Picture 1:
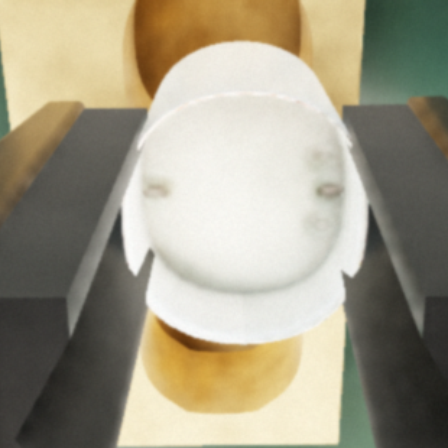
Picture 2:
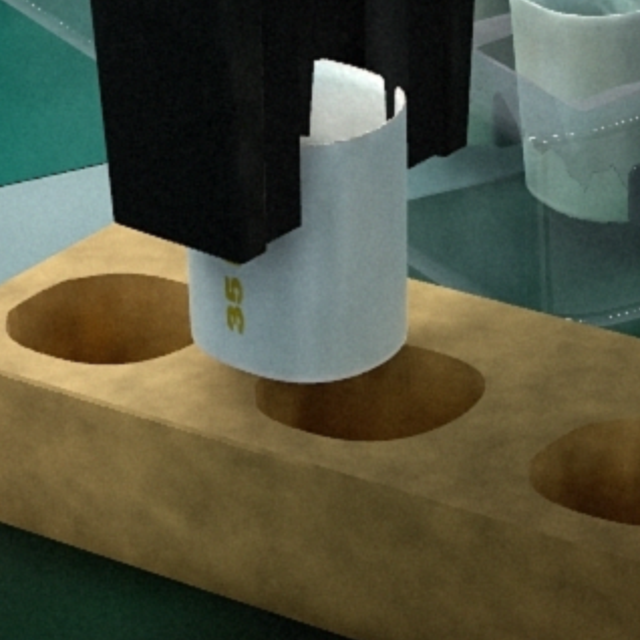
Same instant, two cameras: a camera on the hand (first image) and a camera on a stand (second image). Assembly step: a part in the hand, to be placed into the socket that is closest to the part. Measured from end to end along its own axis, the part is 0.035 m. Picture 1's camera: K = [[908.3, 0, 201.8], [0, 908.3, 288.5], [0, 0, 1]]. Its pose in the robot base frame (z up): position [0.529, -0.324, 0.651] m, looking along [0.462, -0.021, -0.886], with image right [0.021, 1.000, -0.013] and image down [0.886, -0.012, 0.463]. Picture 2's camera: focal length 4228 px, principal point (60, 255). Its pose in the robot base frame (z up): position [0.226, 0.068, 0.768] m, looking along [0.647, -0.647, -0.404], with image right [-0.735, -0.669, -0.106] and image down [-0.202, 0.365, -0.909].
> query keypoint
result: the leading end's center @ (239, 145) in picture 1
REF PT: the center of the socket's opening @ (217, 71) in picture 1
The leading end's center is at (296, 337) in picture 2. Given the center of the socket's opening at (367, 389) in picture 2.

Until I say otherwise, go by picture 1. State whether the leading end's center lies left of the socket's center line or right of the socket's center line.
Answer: right
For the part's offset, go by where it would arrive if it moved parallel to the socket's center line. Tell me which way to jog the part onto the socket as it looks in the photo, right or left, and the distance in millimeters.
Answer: Left, 2.8 millimeters
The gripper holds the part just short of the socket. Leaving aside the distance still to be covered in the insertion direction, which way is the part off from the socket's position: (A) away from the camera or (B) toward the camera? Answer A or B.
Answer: A
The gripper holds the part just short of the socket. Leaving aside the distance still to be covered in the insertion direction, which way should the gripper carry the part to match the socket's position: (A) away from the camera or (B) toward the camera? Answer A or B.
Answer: B
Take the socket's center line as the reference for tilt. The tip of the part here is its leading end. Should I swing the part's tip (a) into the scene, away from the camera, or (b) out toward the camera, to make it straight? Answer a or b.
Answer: b
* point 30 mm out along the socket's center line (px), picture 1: (218, 134)
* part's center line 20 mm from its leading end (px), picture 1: (242, 186)
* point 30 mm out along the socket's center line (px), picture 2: (350, 187)
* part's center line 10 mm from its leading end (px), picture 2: (294, 271)
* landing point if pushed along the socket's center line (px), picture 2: (301, 383)
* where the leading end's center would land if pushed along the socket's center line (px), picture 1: (238, 130)
